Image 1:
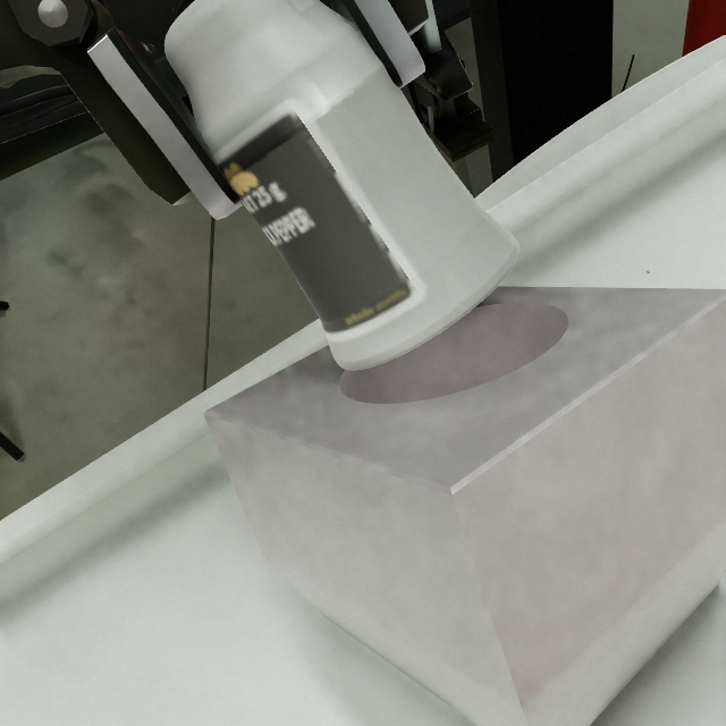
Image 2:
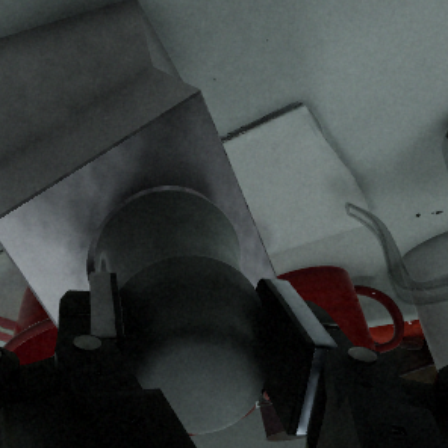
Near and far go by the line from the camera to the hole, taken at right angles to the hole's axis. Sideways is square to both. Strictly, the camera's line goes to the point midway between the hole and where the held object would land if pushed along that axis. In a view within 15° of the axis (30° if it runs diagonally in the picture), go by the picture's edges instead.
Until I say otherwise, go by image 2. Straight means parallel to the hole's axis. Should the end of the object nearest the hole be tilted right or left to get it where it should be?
left
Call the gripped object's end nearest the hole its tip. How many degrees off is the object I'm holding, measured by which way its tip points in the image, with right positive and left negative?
11°
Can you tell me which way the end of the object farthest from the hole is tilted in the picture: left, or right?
Left
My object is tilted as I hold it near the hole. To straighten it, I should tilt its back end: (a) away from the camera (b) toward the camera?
a
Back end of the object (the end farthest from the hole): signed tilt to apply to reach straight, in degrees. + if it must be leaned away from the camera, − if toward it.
12°
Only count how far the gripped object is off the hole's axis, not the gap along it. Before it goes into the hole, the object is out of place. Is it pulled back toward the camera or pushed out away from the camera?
Pulled back
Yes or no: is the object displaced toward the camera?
Yes
